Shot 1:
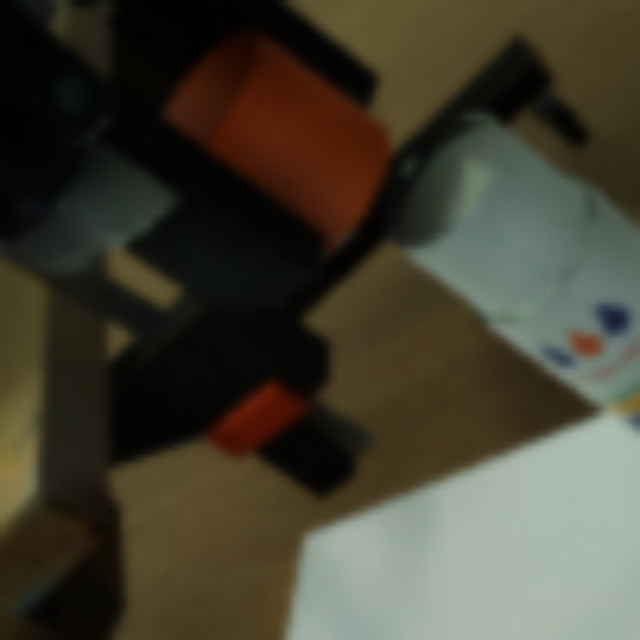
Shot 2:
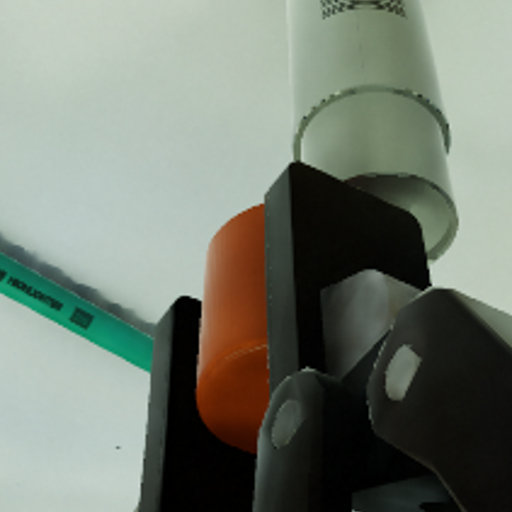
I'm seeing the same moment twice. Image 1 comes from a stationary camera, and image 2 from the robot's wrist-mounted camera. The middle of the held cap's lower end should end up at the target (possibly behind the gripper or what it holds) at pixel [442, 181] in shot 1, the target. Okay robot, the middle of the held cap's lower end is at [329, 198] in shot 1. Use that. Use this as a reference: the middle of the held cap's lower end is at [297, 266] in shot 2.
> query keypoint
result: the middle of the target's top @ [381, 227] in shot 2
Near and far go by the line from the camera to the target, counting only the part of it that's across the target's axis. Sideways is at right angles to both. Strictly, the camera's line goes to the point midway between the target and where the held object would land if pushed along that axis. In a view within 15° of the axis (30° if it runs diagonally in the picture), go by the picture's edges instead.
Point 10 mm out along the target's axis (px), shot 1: [394, 144]
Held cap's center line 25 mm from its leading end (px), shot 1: [197, 106]
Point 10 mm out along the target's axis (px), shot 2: [387, 275]
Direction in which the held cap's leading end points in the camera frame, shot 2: [0.03, -0.61, 0.79]
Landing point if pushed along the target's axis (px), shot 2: [295, 216]
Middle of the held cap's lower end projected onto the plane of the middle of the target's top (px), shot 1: [378, 233]
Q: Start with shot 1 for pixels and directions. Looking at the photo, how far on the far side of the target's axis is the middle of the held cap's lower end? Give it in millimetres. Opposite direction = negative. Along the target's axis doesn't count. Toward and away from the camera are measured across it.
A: 6
